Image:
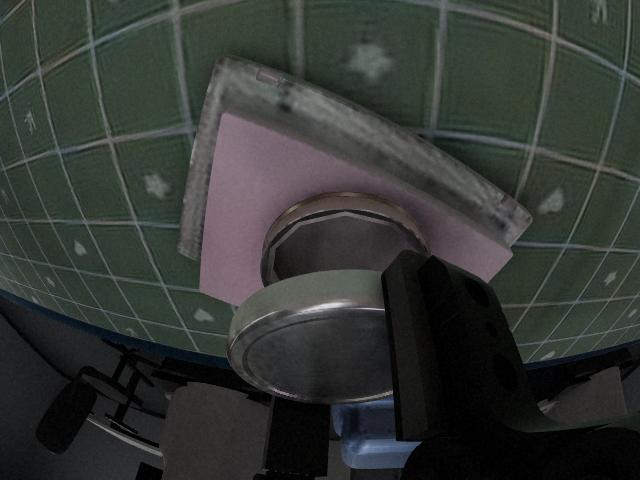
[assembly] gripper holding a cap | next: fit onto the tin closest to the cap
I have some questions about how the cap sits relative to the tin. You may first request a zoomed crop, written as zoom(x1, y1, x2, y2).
zoom(140, 100, 520, 480)
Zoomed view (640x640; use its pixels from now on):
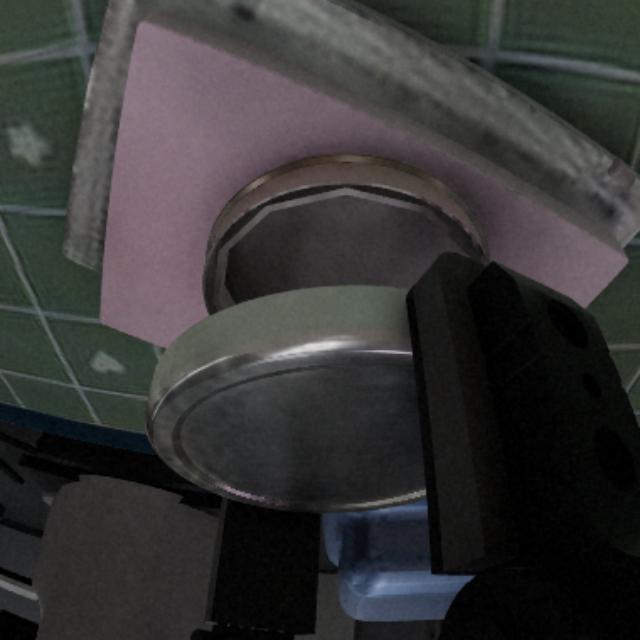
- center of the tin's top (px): (346,308)
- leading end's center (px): (340,412)
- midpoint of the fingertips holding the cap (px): (351,416)
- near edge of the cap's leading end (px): (346,283)
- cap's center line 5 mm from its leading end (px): (341,437)
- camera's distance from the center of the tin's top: 10.6 cm
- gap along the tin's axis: 27.1 mm
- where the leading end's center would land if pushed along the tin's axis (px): (345,306)
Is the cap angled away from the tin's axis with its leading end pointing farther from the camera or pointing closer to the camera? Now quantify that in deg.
closer, 3°
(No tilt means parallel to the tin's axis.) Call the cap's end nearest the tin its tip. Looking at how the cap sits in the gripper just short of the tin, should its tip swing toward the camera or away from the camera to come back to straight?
Its tip should swing 3° away from the camera.
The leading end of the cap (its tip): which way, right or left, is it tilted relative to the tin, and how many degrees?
Left, 5°
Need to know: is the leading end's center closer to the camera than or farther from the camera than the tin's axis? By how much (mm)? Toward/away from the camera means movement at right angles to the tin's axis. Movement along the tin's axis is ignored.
closer, 0.6 mm
